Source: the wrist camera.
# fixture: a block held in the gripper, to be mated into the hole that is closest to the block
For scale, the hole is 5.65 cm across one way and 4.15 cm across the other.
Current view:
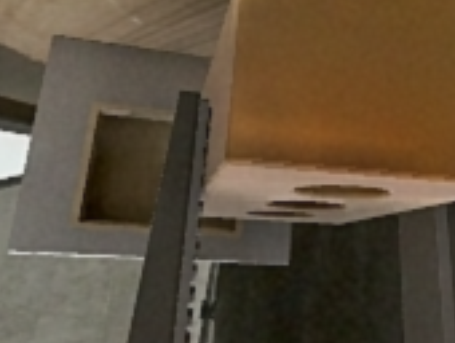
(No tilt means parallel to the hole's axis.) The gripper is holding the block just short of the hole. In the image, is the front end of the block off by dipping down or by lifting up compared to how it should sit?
down

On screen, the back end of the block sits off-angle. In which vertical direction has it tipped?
Up

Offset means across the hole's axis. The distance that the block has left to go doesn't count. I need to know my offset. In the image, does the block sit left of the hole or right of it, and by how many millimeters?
Right of it, 33 mm

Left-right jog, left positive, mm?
33 mm

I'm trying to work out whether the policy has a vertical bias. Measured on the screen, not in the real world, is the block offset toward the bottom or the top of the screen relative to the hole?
Top

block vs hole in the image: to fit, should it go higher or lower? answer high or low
low

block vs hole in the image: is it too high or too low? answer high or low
high
